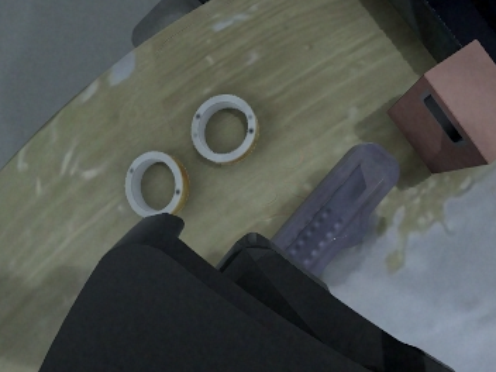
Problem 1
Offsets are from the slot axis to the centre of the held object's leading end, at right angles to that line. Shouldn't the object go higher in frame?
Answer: No
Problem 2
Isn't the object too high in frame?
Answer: Yes
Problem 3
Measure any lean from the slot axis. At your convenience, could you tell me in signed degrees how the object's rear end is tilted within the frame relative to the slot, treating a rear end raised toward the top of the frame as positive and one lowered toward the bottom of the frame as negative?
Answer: -11°
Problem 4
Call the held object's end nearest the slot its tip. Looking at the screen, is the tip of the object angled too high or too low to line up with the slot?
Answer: Too high
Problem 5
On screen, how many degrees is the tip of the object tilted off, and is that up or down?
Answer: 11°, up
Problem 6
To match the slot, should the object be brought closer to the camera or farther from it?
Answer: Closer
